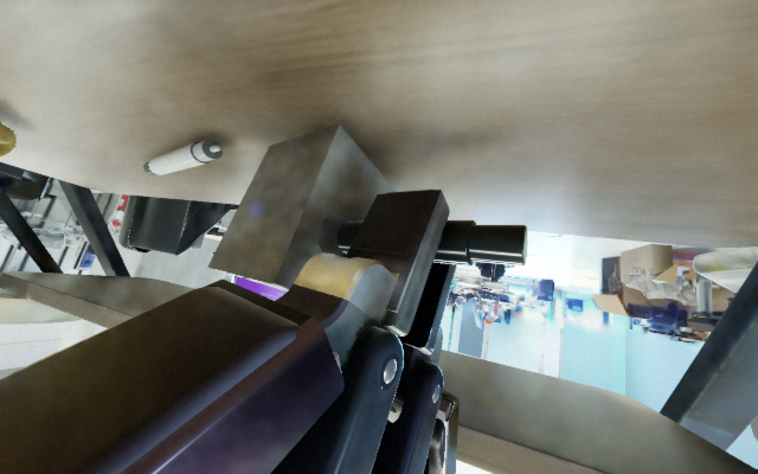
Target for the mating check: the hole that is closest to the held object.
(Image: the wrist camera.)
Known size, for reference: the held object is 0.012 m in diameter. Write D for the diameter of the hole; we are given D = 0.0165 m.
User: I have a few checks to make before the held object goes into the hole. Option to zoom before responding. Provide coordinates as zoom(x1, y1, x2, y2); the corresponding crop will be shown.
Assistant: zoom(270, 190, 390, 310)
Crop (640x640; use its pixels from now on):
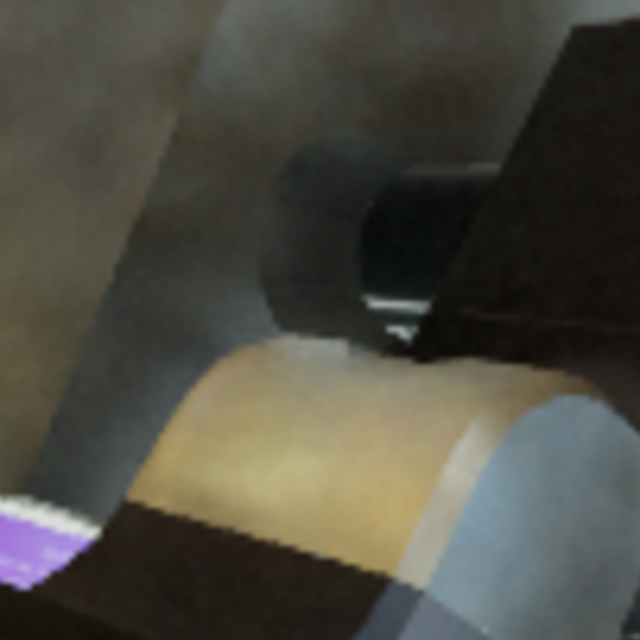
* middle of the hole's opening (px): [350, 248]
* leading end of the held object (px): [418, 254]
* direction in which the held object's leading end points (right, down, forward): [-0.81, -0.03, 0.59]
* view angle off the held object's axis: 47 degrees
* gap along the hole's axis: 5.1 mm
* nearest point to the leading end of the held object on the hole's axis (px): [403, 250]
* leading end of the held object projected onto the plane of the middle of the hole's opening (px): [365, 251]
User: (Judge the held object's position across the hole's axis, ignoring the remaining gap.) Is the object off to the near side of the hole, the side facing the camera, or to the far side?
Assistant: far
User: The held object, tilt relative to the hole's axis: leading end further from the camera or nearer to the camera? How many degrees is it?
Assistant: further, 1 degree
